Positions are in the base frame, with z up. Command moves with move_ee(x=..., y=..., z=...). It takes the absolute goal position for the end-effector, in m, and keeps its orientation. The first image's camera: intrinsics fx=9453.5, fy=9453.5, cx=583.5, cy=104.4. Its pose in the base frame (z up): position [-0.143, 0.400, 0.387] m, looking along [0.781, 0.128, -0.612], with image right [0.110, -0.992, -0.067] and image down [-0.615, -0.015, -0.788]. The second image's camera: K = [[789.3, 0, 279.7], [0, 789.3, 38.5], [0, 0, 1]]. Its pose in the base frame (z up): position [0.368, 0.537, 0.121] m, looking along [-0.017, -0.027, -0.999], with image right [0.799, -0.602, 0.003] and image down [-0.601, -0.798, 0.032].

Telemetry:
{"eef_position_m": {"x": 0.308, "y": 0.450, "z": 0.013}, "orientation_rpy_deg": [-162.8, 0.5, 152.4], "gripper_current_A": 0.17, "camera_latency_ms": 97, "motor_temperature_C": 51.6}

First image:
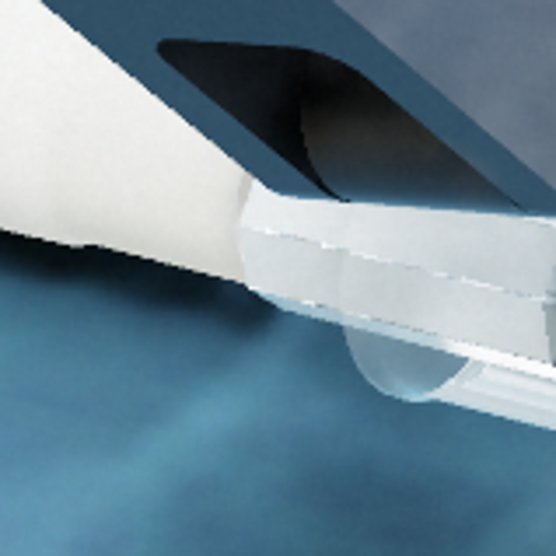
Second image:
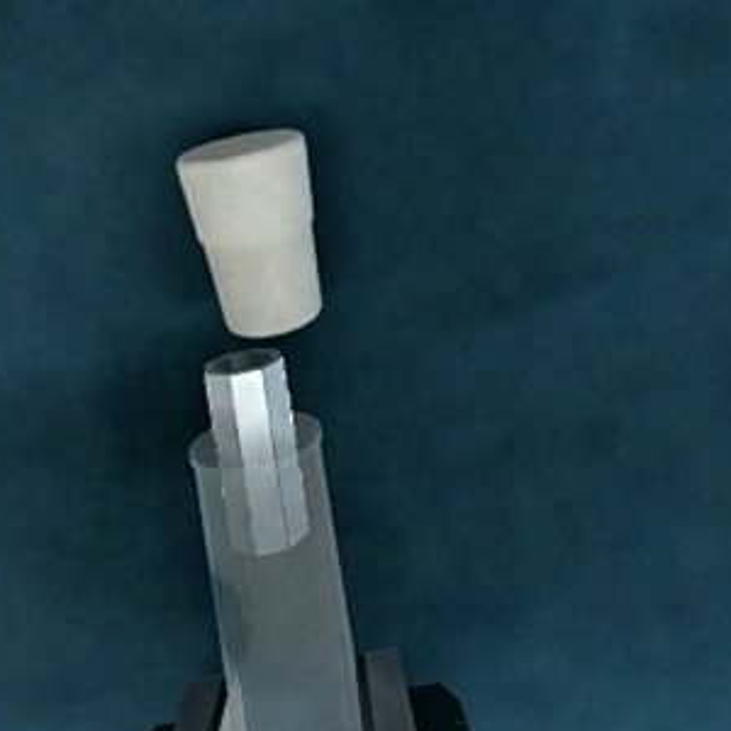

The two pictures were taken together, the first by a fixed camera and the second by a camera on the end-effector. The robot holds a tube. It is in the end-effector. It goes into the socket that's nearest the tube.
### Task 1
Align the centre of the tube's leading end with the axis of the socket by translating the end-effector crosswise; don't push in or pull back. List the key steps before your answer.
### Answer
Now at {"x": 0.308, "y": 0.450, "z": 0.013}
Move by {"x": 0.005, "y": -0.002, "z": -0.003}
x: 0.308 + 0.005 = 0.313
y: 0.450 - 0.002 = 0.448
z: 0.013 - 0.003 = 0.010
=> move_ee(x=0.313, y=0.448, z=0.010)
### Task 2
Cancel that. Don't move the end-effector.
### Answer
move_ee(x=0.308, y=0.450, z=0.013)
